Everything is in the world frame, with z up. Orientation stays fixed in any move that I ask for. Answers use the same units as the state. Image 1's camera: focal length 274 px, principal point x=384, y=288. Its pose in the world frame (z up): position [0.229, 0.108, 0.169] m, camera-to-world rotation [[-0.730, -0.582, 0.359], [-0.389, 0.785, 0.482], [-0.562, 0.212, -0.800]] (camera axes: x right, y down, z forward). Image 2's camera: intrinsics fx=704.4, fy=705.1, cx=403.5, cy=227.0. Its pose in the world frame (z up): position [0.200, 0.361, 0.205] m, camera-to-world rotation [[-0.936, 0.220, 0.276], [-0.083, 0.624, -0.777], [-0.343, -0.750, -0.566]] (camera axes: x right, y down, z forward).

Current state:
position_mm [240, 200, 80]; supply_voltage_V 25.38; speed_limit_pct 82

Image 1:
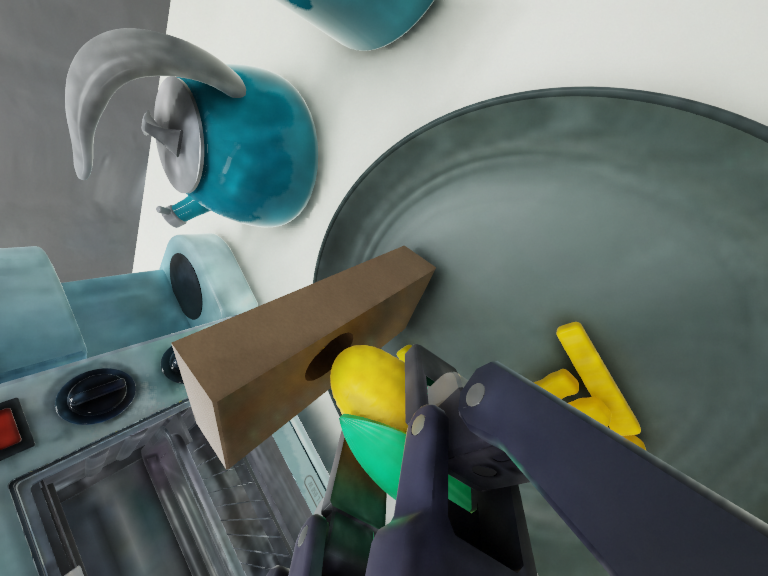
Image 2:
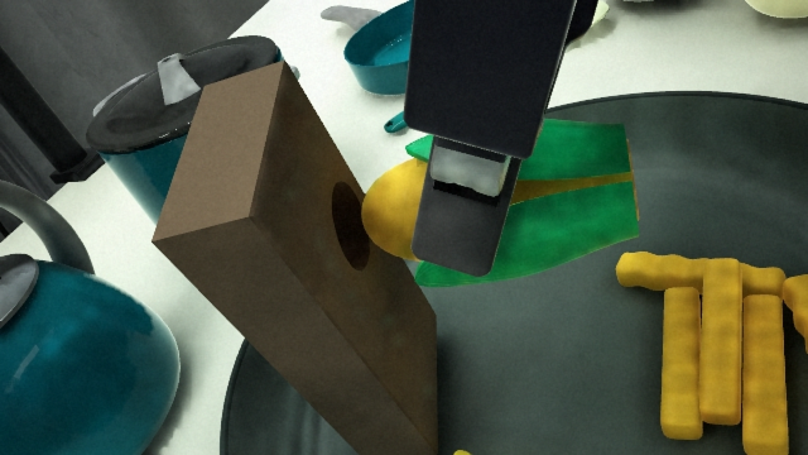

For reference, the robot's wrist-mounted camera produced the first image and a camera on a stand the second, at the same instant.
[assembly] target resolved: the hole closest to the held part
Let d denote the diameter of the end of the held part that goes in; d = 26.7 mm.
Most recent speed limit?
82%
